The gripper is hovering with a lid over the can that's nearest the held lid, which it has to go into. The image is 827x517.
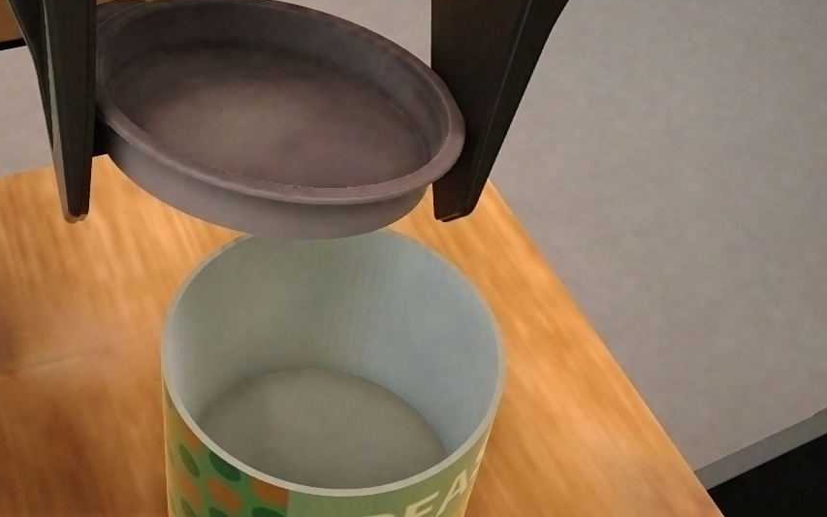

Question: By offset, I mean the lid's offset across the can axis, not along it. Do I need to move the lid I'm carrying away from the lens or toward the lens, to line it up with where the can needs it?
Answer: I need to move it toward the lens.
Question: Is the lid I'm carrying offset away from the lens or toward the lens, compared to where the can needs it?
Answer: It's offset away from the lens.
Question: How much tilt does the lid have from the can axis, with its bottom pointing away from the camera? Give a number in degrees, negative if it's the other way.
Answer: -11
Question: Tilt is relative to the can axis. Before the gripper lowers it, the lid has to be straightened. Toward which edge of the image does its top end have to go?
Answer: Left
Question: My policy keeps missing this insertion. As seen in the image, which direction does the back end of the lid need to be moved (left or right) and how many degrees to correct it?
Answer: Left, 8 degrees
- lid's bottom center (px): (267, 135)
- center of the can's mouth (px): (334, 343)
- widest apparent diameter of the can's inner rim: 331 px
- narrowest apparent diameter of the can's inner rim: 264 px
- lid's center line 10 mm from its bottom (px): (277, 86)
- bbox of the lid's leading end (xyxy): [95, 51, 430, 239]
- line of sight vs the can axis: 38 degrees
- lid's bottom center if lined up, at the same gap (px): (347, 224)
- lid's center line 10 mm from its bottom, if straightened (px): (268, 91)
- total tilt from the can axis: 13 degrees
